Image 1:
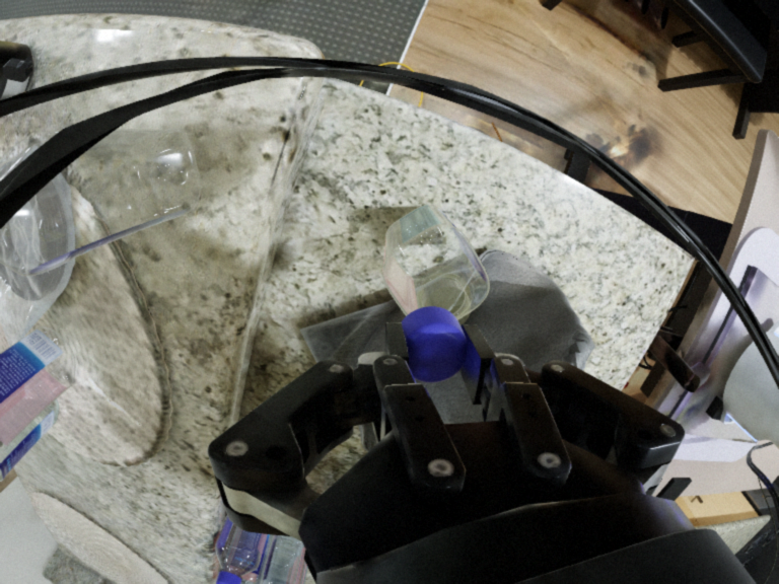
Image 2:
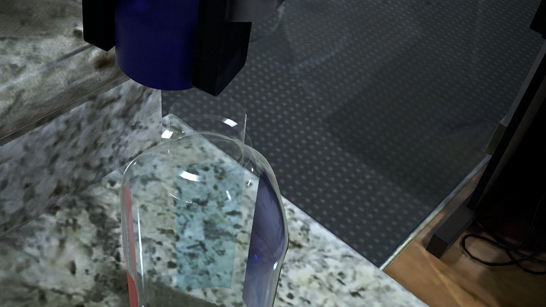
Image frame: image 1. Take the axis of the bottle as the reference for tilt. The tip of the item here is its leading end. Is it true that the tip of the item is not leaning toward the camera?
No
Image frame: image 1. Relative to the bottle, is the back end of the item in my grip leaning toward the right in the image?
Yes
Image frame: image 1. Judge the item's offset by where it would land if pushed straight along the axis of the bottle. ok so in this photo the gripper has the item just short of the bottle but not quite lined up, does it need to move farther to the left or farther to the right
farther to the right
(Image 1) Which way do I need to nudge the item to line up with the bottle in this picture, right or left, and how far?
Right, 12.4 mm
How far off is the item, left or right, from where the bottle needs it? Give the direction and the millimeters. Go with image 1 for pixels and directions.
12.4 mm left
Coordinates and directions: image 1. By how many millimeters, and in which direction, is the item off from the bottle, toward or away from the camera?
0.7 mm away from the camera
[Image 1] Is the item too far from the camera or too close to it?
Too far from the camera, by 0.7 mm.
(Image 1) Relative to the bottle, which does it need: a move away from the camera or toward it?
toward
